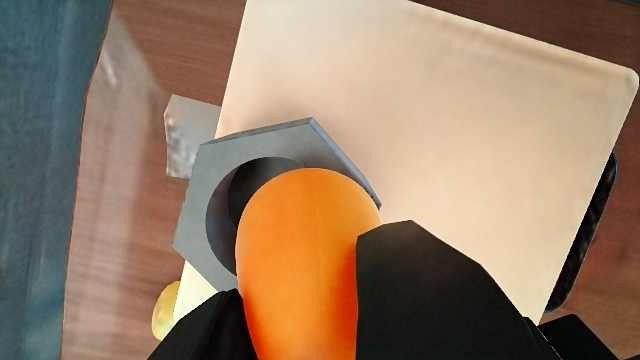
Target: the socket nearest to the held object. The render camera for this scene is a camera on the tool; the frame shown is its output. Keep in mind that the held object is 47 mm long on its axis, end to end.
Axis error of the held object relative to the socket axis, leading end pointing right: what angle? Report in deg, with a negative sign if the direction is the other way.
-7

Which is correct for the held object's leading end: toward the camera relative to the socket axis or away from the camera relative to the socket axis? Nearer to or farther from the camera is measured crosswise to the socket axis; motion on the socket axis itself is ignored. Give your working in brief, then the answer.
Leading end at (311, 232), socket at (275, 225)
Gap along the axis ≈ 5.6 mm
Pushed straight in, it lands at (312, 225)
Its miss has a component of 8.4 px toward the camera
Scale that way ≈ 3.54 px/mm
Offset = 8.4 / 3.54 = 2.4 mm
Answer: Toward

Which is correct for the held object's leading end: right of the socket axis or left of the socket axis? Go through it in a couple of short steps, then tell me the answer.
Leading end at (311, 232), socket at (275, 225)
Gap along the axis ≈ 5.6 mm
Pushed straight in, it lands at (312, 225)
Its miss has a component of 36.1 px right
Scale that way ≈ 3.7 px/mm
Offset = 36.1 / 3.7 = 9.8 mm
Answer: Right

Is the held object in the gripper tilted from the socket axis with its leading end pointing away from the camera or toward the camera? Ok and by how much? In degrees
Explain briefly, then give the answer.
Leading end at (311, 232)
30 mm back along its center line: (319, 318)
If it were straight, that would be at (307, 284)
The difference has a component of 32.7 px away from the camera
At about 5.02 px/mm, that's 32.7 / 5.02 = 6.5 mm
Its back end leans asin(6.5 / 30) = 13° that way, so its leading end points toward the camera
Answer: Toward, 13°
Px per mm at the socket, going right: 3.7
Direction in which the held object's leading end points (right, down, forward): [-0.07, -0.42, 0.91]
